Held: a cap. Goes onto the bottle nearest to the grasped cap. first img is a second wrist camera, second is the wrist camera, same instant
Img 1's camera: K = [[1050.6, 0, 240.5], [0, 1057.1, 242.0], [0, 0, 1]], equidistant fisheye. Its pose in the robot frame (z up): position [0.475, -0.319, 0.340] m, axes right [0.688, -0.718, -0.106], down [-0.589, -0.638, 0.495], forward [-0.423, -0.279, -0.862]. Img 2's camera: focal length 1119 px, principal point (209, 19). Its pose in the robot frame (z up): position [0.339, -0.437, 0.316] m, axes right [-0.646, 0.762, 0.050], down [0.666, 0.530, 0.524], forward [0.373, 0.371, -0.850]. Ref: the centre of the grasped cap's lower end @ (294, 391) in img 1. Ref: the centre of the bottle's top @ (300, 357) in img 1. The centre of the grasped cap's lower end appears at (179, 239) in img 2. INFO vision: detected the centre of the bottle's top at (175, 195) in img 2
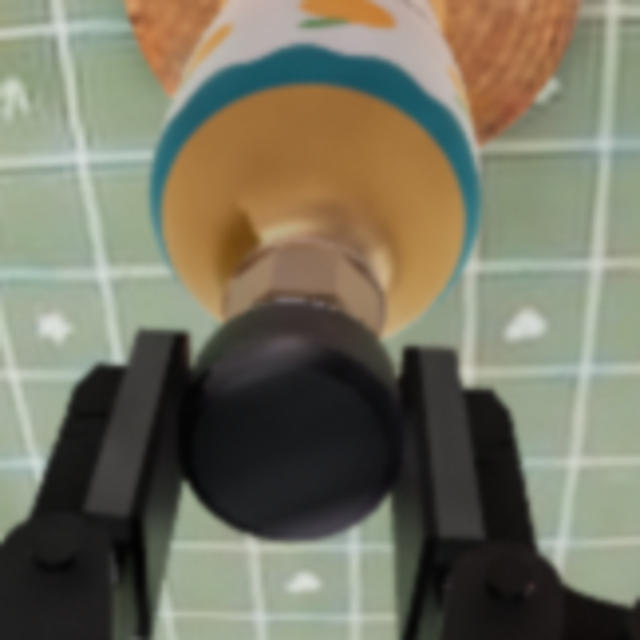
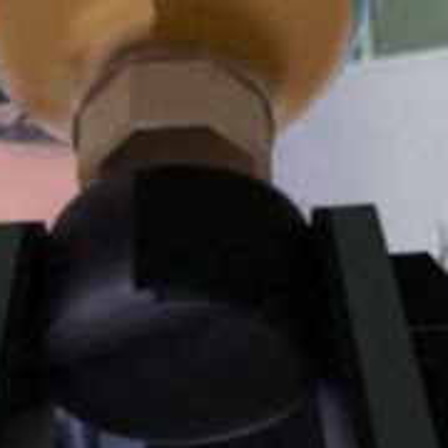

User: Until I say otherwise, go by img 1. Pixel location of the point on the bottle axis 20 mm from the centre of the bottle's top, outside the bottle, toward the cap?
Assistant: (291, 445)

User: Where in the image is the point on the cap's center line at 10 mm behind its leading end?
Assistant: (291, 426)

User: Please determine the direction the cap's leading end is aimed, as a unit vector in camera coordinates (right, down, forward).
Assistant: [0.09, -0.34, 0.94]

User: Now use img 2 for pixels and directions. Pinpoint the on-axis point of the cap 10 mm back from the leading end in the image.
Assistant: (181, 315)

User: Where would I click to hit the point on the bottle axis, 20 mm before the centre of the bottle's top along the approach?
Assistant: (180, 322)

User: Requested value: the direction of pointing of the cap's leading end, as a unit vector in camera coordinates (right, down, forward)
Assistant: [-0.04, -0.66, 0.75]

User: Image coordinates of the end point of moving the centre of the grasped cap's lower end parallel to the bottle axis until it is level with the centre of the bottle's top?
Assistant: (177, 194)

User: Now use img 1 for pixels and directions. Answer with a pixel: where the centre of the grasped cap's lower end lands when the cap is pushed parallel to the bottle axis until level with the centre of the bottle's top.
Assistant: (298, 358)

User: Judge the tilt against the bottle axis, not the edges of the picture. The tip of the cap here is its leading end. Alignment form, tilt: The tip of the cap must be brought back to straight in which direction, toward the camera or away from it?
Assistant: The tip must be brought back 10° toward the camera.

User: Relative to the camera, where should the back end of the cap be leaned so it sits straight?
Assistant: Away from the camera

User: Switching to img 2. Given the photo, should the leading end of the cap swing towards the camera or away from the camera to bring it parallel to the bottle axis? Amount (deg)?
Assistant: 10° away

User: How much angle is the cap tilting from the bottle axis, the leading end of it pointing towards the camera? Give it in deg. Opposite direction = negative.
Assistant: +10

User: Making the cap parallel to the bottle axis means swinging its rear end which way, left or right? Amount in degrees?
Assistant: 0°
